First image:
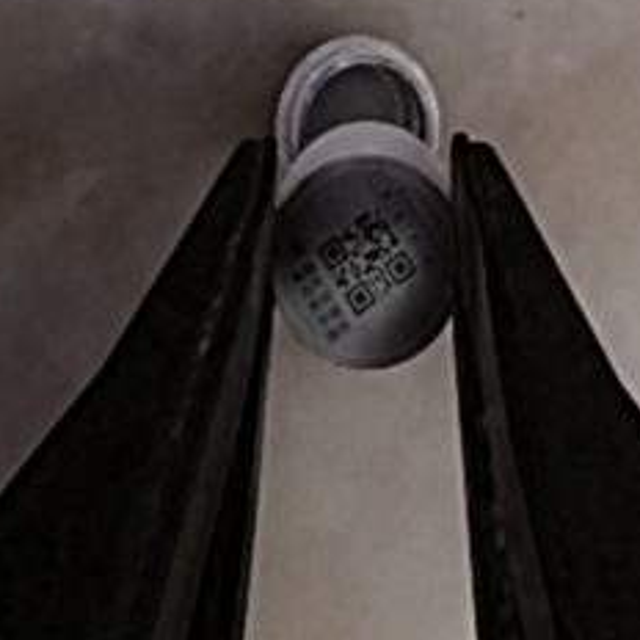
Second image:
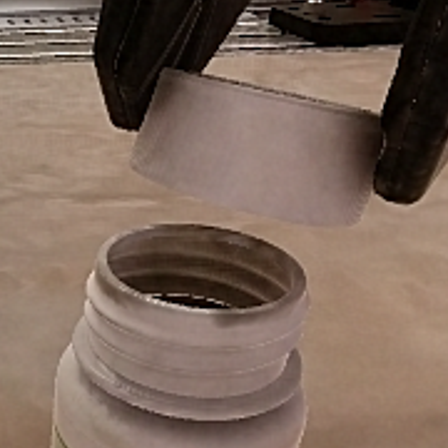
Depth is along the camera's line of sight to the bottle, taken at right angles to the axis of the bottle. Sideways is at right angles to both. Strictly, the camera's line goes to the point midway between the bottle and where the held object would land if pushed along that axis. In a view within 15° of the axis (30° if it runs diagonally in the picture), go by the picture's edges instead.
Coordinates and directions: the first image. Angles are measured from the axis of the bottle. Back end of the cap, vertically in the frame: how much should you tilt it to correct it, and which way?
13.4°, up

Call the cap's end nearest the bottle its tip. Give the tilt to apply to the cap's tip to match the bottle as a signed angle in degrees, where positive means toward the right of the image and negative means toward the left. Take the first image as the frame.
-5.6°

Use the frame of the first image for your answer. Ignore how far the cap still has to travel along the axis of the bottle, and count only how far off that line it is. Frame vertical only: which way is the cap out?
Toward the bottom
